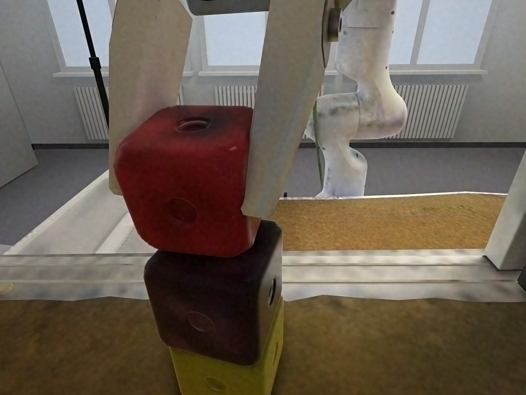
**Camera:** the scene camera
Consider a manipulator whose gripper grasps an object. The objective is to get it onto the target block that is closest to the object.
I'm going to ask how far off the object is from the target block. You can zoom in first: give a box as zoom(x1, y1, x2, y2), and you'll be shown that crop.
zoom(60, 60, 300, 300)
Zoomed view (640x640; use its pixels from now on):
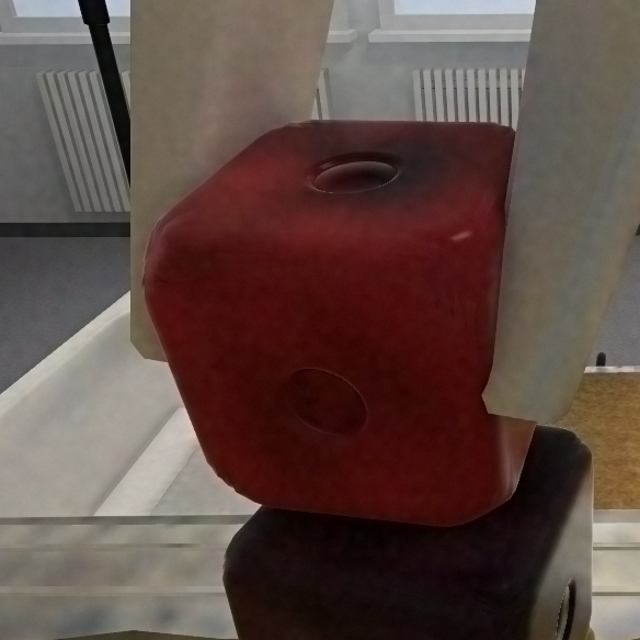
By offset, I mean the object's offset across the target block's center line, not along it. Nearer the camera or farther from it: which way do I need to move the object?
Nearer the camera.
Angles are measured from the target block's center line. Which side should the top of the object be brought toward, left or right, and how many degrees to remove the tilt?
Right, 4°
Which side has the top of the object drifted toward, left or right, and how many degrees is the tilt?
Left, 4°
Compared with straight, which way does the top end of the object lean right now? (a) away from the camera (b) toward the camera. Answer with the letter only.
b
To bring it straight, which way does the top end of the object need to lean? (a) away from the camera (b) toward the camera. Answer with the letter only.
a
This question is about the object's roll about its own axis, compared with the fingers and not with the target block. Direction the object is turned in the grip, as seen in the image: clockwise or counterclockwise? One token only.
counterclockwise
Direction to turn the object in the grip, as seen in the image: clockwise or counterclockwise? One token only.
clockwise
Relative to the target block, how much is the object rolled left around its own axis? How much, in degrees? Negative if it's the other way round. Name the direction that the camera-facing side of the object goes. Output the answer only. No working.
-5
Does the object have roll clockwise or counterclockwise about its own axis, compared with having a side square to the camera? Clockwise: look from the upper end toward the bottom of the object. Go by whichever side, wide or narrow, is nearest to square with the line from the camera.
Clockwise
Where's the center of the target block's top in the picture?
(422, 480)
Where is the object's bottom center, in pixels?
(405, 427)
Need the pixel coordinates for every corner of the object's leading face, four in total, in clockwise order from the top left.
(333, 344), (558, 359), (503, 542), (218, 510)
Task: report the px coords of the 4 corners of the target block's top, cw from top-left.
(358, 391), (591, 425), (514, 609), (215, 547)
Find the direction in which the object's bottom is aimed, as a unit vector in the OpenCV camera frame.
[0.05, 0.81, 0.59]
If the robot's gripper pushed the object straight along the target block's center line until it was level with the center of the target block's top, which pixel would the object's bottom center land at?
(408, 457)
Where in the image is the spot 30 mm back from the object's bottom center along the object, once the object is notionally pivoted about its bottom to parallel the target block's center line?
(379, 186)
